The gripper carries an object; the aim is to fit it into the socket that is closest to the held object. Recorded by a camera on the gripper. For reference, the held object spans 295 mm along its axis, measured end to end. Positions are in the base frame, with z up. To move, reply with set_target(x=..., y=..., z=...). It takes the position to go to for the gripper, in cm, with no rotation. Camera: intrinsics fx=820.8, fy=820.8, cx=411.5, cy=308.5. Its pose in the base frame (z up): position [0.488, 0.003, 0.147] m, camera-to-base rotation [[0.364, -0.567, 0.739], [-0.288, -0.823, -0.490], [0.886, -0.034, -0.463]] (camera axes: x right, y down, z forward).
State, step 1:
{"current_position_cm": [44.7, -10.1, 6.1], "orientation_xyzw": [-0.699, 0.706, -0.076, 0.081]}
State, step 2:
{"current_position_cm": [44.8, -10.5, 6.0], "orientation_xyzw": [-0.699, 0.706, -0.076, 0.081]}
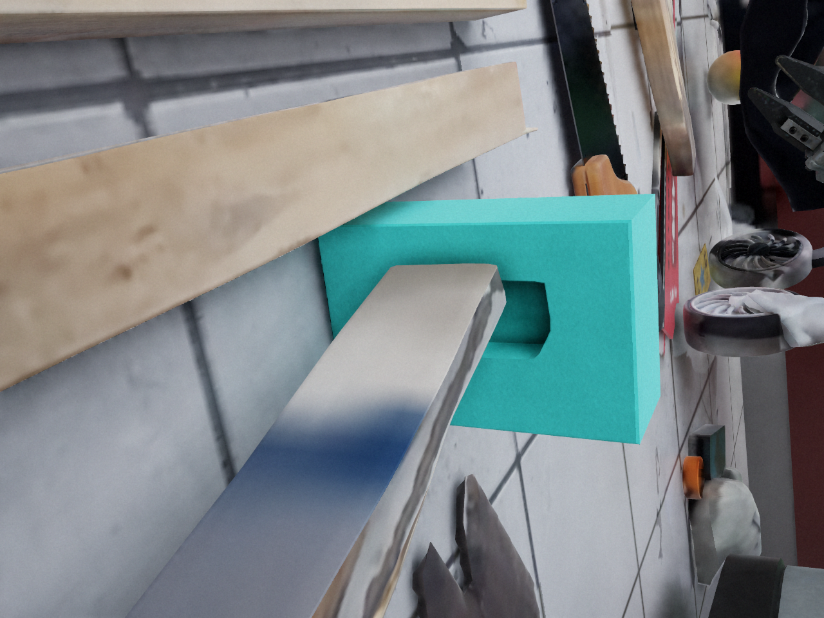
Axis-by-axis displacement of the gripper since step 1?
[0.1, -0.4, -0.1]
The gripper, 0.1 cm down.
set_target(x=44.8, y=-10.5, z=5.9)
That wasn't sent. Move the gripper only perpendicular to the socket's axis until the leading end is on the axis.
set_target(x=44.5, y=-11.5, z=6.8)
